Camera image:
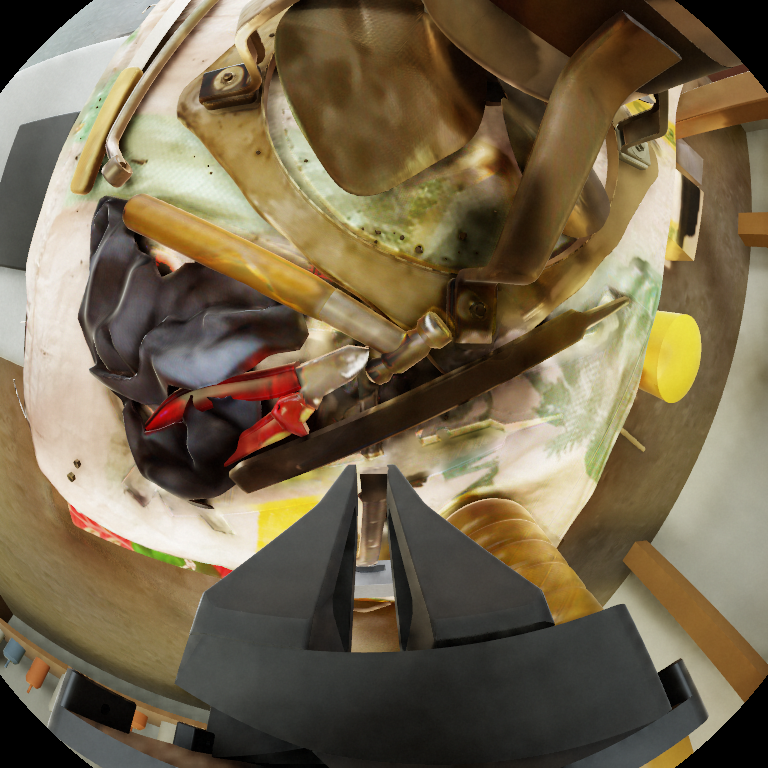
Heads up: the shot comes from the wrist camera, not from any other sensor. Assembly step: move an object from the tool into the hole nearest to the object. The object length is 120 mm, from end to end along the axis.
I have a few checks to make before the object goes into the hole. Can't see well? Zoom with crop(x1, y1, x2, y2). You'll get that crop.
crop(310, 510, 410, 610)
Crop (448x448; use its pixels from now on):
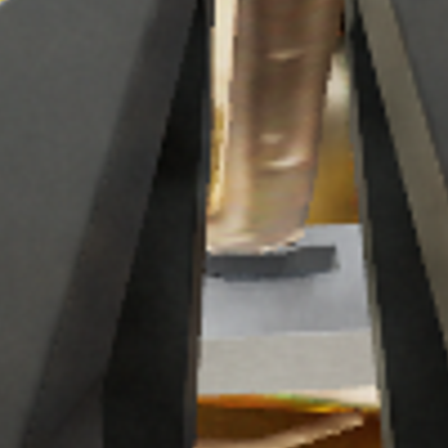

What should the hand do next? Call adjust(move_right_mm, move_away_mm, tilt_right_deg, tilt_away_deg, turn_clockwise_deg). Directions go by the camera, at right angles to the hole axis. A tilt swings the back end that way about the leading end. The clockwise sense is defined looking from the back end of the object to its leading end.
adjust(4.8, 0.3, 0, 6, 0)
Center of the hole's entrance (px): [272, 263]
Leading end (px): [240, 245]
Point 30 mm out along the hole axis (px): [282, 187]
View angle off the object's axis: 14.6°
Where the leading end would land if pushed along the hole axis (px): [238, 262]
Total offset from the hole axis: 0.0049 m
